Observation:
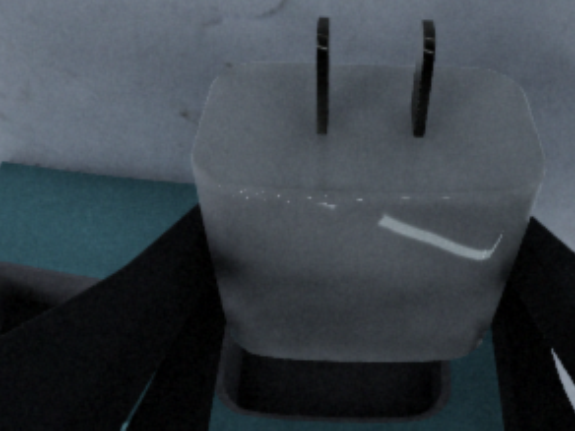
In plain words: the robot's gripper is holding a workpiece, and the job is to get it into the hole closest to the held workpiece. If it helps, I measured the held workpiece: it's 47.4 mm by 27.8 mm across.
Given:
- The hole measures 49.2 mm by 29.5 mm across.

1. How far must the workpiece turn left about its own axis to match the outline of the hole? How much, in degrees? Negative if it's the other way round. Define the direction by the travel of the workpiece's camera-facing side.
1

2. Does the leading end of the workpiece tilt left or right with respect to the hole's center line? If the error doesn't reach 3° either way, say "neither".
neither

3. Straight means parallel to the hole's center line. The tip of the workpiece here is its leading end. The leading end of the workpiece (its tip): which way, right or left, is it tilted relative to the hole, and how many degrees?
Left, 2°

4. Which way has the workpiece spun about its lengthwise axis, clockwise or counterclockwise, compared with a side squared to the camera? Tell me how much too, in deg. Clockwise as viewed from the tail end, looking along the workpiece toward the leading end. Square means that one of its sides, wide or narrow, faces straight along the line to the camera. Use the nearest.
Counterclockwise, 3°

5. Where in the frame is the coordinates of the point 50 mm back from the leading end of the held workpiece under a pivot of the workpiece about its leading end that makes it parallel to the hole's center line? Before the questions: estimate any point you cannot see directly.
(359, 134)

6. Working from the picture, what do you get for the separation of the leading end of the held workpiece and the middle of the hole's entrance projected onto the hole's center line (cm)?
3.08 cm

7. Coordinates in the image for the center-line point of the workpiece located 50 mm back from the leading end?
(370, 113)

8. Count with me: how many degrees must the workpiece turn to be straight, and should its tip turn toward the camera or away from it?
4 degrees, away from the camera.

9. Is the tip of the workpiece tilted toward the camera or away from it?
toward

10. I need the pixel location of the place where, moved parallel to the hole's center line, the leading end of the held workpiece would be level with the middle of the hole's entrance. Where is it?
(357, 359)

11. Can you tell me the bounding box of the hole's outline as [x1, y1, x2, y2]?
[219, 299, 443, 416]

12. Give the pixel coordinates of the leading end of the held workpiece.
(357, 303)

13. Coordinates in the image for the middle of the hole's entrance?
(333, 359)
